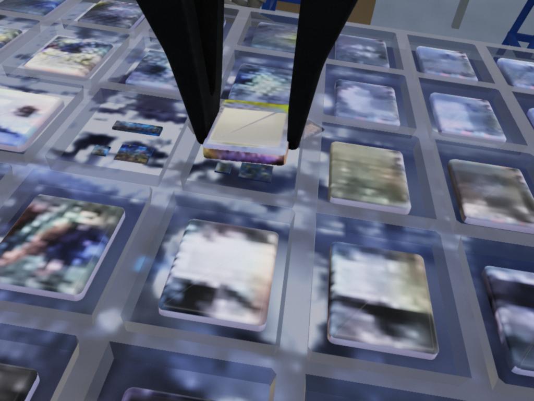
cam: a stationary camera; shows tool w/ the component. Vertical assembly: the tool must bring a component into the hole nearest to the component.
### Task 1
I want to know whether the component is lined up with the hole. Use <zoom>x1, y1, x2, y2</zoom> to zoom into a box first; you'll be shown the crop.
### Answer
<zoom>160, 40, 360, 240</zoom>
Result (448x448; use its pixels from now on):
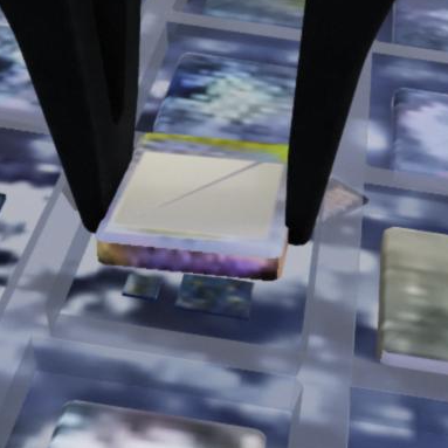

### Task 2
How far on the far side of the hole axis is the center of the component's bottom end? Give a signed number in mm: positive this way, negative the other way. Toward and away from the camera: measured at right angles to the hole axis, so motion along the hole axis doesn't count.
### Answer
+0.6

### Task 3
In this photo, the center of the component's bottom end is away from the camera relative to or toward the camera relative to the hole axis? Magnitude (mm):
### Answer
away, 0.6 mm

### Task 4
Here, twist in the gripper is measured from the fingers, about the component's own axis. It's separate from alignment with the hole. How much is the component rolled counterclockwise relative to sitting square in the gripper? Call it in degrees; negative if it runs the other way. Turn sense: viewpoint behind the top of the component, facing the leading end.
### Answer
0

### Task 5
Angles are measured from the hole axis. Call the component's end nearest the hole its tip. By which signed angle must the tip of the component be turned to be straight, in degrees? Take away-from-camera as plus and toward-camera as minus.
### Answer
+2°

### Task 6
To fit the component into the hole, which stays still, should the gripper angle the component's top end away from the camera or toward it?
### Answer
Angle the top end 2 degrees toward the camera.

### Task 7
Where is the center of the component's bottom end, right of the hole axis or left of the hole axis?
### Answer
right

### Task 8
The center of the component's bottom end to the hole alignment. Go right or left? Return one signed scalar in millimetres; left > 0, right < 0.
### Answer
+0.6

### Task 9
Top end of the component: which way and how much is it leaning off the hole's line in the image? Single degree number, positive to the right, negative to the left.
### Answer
-4°

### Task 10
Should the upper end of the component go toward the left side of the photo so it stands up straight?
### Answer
No

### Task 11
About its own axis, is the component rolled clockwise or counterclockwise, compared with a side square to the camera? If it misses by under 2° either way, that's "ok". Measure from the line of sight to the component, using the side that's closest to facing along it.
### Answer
clockwise
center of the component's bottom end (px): (205, 217)
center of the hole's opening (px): (199, 236)
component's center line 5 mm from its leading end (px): (205, 188)
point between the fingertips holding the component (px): (203, 225)
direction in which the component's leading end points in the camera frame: [-0.02, 0.78, 0.62]
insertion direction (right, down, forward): [-0.10, 0.76, 0.65]
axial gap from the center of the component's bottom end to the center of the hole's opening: 3.2 mm
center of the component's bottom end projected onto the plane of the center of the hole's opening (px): (203, 235)
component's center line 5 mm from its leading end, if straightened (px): (208, 189)
